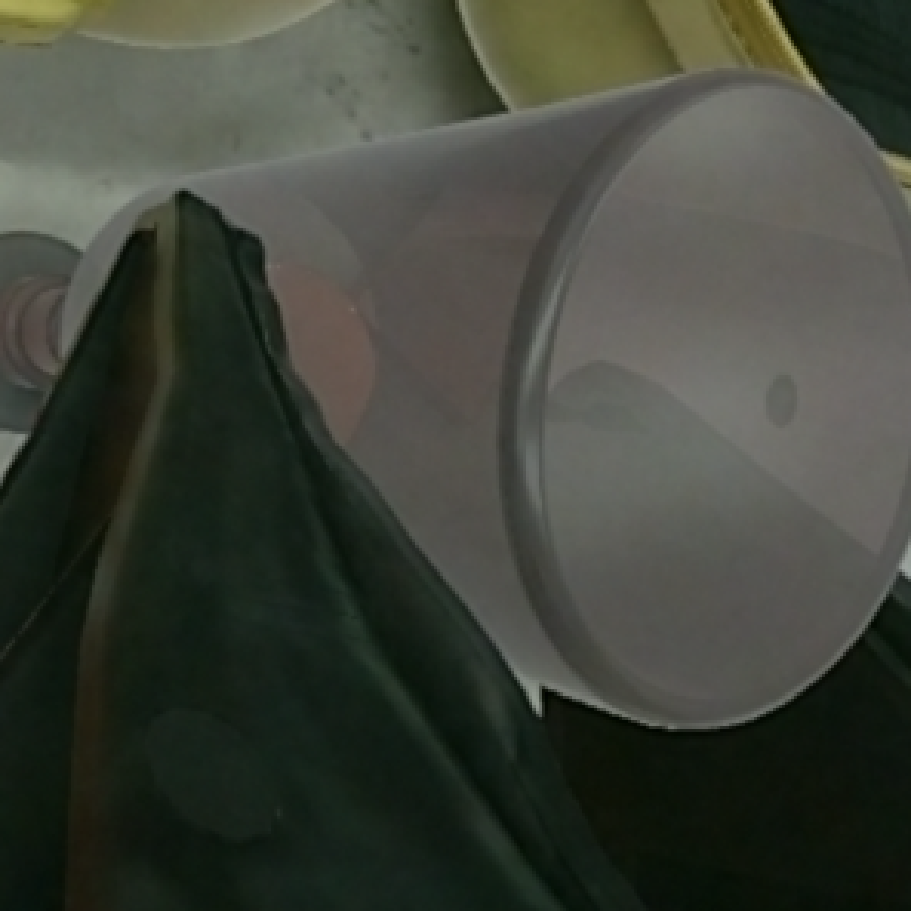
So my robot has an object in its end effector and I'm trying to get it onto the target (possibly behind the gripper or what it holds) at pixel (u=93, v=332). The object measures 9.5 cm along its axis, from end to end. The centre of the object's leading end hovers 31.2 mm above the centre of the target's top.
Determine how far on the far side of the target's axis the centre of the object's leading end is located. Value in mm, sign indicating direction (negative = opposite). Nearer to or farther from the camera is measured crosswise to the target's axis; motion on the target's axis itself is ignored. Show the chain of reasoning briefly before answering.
Leading end at (229, 343), target at (93, 332)
Gap along the axis ≈ 31.2 mm
Pushed straight on, it lands at (151, 343)
Its miss has a component of 56.8 px to the far side
Scale that way ≈ 5.63 px/mm
Offset = 56.8 / 5.63 = 10.1 mm
Final answer: 10.1

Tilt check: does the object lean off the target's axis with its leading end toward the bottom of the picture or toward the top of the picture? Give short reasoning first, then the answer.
Leading end at (229, 343)
50 mm back along its center line: (429, 372)
If it were straight, that would be at (434, 335)
The difference has a component of 36.4 px toward the bottom of the picture
At about 9.48 px/mm, that's 36.4 / 9.48 = 3.8 mm
Its back end leans asin(3.8 / 50) = 4° that way, so its leading end points toward the top of the picture
Final answer: Up

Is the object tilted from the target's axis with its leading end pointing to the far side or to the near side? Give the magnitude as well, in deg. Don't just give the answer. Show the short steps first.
If it were straight, the object would be seen about 25° from end-on
It's seen about 24° from end-on
Its back end leans 25 - 24 = 1° to the near side, so its leading end points to the far side
Final answer: Far side, 1°
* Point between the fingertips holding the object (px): (456, 293)
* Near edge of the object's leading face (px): (59, 344)
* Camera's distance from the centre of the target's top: 18.2 cm
